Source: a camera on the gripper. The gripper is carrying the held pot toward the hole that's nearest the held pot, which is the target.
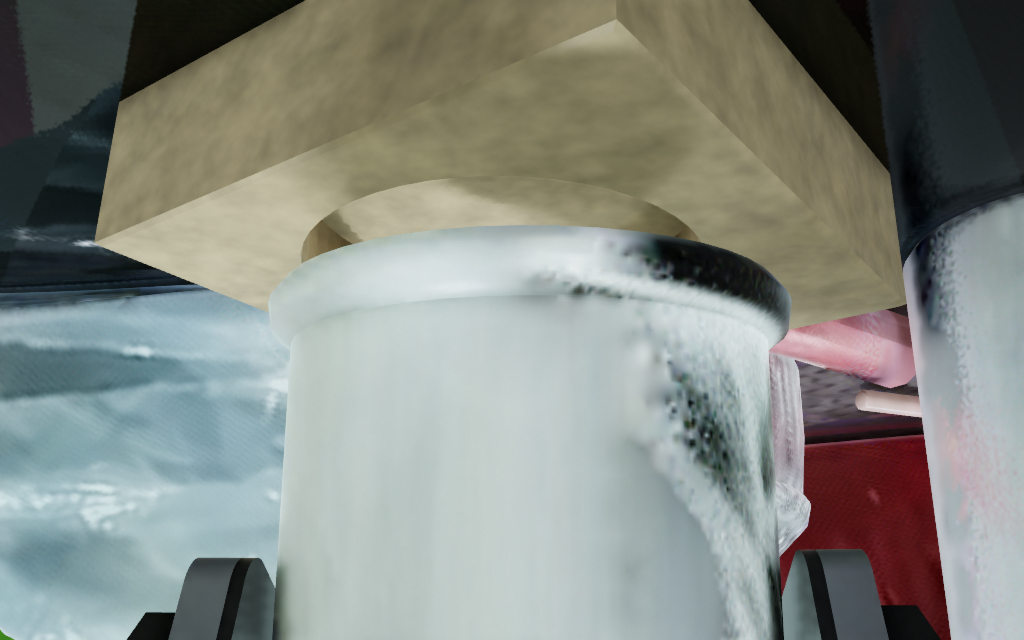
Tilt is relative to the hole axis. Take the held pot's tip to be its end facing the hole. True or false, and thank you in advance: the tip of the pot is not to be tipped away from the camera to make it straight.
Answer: False

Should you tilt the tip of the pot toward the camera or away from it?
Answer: away

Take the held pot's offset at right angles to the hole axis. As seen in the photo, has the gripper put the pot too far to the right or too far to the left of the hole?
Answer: It has put it too far to the right.

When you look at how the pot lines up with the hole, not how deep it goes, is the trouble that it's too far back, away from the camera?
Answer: No

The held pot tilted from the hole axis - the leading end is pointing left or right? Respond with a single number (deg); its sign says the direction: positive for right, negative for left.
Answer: -0.5

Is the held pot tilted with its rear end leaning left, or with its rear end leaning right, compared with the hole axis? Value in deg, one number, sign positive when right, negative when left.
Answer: 0.5
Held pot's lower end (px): [528, 302]
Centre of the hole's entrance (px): [503, 273]
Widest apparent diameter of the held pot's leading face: 513 px
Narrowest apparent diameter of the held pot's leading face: 132 px
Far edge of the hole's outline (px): [504, 342]
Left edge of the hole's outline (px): [302, 270]
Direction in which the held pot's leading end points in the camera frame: [0.01, -0.97, 0.23]
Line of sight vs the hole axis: 66.2°
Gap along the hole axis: 18.6 mm
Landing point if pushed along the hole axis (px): [529, 175]
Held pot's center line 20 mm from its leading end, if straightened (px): [526, 455]
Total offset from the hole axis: 33.3 mm
